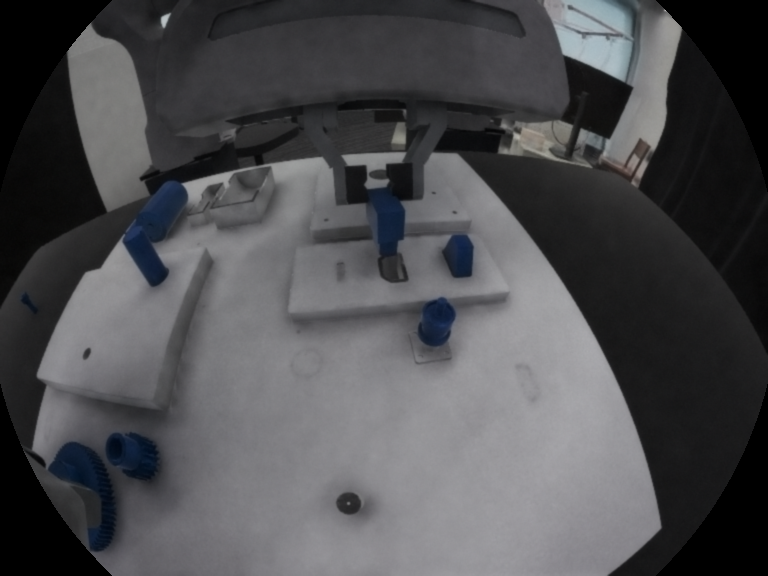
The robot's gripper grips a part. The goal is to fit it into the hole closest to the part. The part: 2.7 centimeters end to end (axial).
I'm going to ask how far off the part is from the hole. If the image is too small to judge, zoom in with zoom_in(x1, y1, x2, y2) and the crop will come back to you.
zoom_in(320, 170, 440, 290)
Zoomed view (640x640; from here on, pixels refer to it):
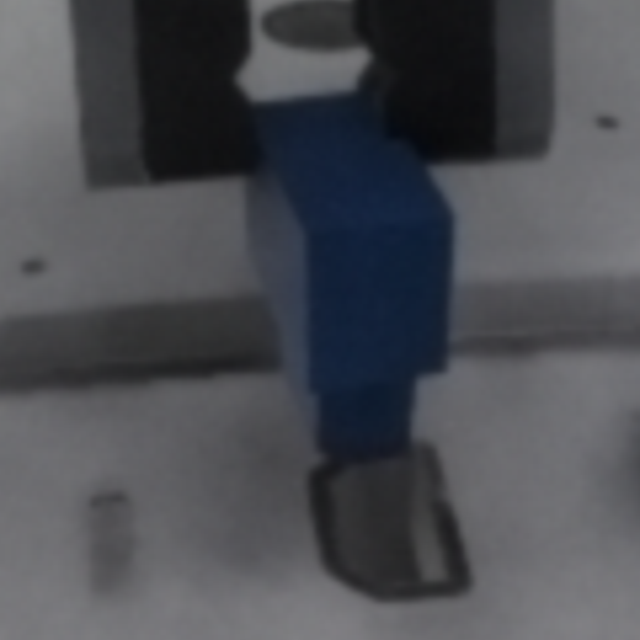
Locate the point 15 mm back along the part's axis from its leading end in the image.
[344, 272]
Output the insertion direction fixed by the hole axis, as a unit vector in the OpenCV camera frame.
[-0.02, 0.66, 0.75]
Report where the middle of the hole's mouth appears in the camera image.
[384, 516]
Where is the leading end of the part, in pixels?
[339, 400]
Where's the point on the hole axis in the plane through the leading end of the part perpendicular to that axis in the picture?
[390, 401]
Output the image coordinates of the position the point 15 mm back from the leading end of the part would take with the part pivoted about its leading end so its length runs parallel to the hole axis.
[341, 268]
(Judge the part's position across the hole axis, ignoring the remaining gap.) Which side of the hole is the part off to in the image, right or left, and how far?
Left, 4.8 mm
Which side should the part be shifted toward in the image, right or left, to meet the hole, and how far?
Right, 4.8 mm
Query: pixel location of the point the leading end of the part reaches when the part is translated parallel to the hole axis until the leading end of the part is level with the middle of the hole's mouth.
[337, 514]
